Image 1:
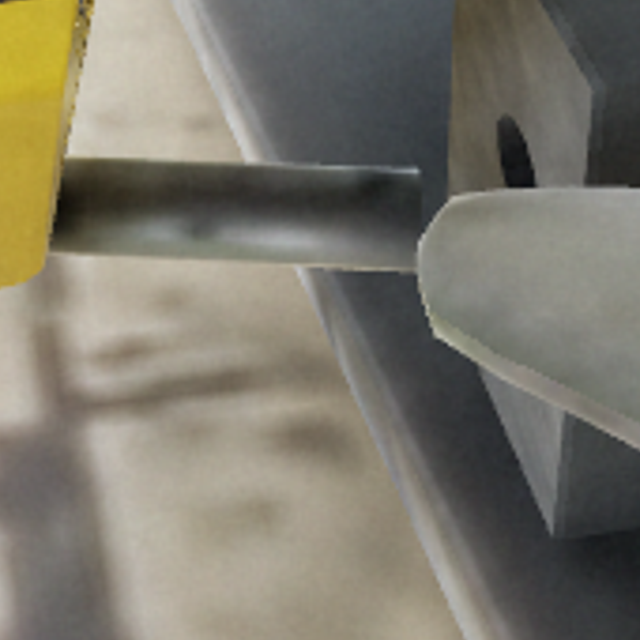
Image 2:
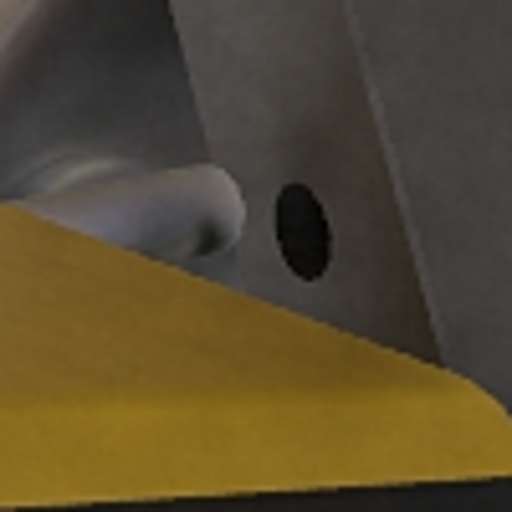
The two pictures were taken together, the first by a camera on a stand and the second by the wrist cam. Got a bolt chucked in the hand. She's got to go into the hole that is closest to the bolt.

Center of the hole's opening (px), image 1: x=517, y=169
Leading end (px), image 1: x=418, y=220
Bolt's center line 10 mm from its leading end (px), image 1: x=248, y=213
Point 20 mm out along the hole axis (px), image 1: x=183, y=224
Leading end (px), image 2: x=209, y=209
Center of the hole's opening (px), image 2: x=301, y=231
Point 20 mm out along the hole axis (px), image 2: x=22, y=291
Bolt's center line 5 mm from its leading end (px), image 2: x=151, y=221
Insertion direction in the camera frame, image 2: [0.88, -0.13, 0.45]
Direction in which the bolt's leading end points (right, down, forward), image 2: [0.74, -0.08, 0.67]
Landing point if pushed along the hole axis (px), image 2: x=289, y=192
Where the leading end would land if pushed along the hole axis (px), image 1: x=516, y=204

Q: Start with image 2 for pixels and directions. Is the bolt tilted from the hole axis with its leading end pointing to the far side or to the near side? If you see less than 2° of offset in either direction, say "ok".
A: Far side

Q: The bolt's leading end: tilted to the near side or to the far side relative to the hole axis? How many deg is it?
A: 14.8° to the far side

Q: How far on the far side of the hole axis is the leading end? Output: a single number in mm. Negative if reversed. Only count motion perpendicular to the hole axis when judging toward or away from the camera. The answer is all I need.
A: 0.5

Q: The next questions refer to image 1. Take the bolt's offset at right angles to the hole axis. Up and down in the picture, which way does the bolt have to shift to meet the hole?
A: Up

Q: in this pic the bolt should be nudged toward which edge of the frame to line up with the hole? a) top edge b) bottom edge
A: a
